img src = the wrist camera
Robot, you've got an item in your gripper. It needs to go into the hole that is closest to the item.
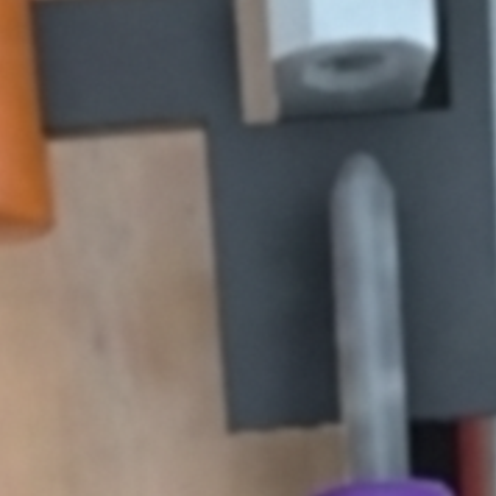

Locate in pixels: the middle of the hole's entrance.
(351, 71)
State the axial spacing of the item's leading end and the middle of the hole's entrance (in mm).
9 mm
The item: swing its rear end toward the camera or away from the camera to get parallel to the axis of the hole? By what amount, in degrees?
away, 12°
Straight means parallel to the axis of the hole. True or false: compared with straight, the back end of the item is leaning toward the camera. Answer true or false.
true
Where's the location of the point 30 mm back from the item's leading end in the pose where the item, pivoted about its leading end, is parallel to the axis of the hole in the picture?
(376, 457)
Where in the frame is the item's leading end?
(359, 159)
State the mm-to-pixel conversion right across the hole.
9.9
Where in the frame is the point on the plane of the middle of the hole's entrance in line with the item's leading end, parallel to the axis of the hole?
(354, 65)
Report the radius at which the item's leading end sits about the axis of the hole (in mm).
2 mm
